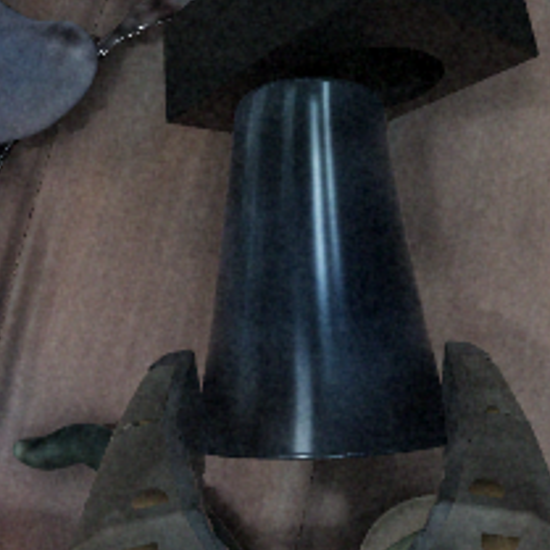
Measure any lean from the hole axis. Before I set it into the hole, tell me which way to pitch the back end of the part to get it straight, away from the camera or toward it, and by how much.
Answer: Away from the camera by 4°
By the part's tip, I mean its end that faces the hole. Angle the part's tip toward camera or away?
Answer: toward
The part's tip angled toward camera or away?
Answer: away
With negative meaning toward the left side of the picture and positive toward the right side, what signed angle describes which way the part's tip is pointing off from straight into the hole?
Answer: +5°
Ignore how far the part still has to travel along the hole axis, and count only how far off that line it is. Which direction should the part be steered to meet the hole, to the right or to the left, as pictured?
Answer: It should be steered to the right.
